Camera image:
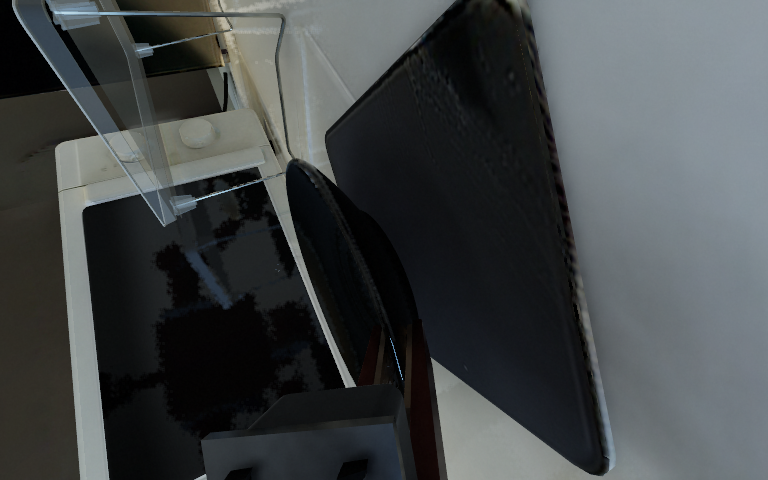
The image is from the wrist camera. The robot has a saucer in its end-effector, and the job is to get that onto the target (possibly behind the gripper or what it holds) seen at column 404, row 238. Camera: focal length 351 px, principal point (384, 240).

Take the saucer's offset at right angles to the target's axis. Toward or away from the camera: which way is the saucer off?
Away from the camera
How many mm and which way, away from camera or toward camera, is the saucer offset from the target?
27 mm away from the camera.
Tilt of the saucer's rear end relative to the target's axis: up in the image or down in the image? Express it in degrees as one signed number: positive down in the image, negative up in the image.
+1.0
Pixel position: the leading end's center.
(380, 280)
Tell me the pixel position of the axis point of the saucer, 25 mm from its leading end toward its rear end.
(339, 297)
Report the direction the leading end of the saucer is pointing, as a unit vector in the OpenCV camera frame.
[0.88, -0.33, 0.34]
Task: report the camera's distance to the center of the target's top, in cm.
18.1 cm
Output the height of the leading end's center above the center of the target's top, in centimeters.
1.2 cm
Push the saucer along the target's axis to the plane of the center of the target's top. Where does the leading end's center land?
(398, 272)
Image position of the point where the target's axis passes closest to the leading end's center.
(383, 245)
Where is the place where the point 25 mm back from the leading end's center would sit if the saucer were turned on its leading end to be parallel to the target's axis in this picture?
(339, 296)
